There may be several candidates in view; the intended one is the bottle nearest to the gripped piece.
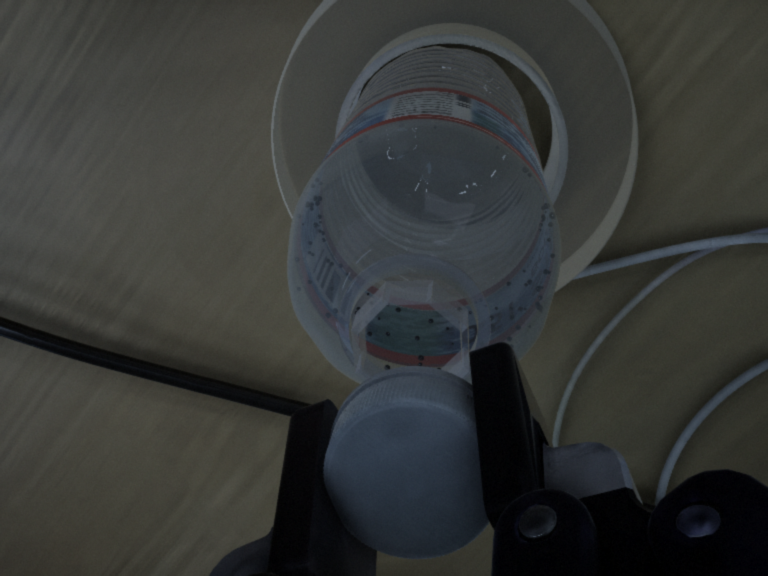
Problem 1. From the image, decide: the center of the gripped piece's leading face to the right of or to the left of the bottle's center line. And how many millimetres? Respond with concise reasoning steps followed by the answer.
Leading end at (418, 447), bottle at (410, 351)
Gap along the axis ≈ 25.7 mm
Pushed straight on, it lands at (425, 373)
Its miss has a component of 17.8 px to the right
Scale that way ≈ 5.3 px/mm
Offset = 17.8 / 5.3 = 3.4 mm
Answer: 3.4 mm right

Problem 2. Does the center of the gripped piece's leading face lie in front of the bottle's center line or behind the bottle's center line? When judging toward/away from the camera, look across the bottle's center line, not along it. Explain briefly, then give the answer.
Leading end at (418, 447), bottle at (410, 351)
Gap along the axis ≈ 25.7 mm
Pushed straight on, it lands at (425, 373)
Its miss has a component of 20.4 px away from the viewer
Scale that way ≈ 4.71 px/mm
Offset = 20.4 / 4.71 = 4.3 mm
Answer: behind

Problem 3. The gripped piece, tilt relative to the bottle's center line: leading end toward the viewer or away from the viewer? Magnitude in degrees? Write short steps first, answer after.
Leading end at (418, 447)
10 mm back along its center line: (412, 476)
If it were straight, that would be at (414, 482)
The difference has a component of 5.6 px toward the viewer
At about 5.48 px/mm, that's 5.6 / 5.48 = 1.0 mm
Its tail end leans asin(1.0 / 10) = 6° that way, so its leading end points away from the viewer
Answer: 6° away

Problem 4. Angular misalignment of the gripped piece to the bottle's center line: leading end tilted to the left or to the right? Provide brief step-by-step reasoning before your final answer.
Leading end at (418, 447)
10 mm back along its center line: (412, 476)
If it were straight, that would be at (414, 482)
The difference has a component of 3.4 px to the left
At about 6.53 px/mm, that's 3.4 / 6.53 = 0.5 mm
Its tail end leans asin(0.5 / 10) = 3° that way, so its leading end points to the right
Answer: right
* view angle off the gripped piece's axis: 27°
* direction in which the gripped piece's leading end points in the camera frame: [0.13, -0.28, 0.95]
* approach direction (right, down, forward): [0.09, -0.38, 0.92]
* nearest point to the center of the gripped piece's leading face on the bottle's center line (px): (400, 422)
